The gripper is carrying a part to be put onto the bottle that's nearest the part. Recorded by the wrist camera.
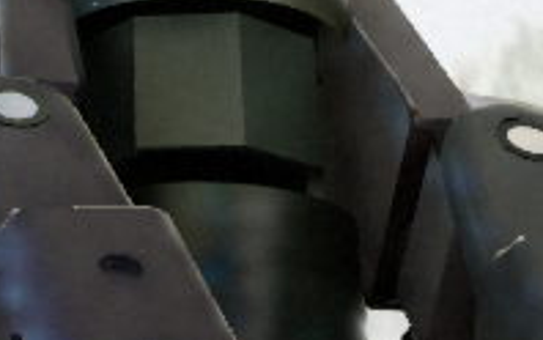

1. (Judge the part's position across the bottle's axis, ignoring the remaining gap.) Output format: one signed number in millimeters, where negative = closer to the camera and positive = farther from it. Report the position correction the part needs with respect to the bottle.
-3.1

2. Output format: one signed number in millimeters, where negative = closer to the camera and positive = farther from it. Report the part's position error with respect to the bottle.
3.1
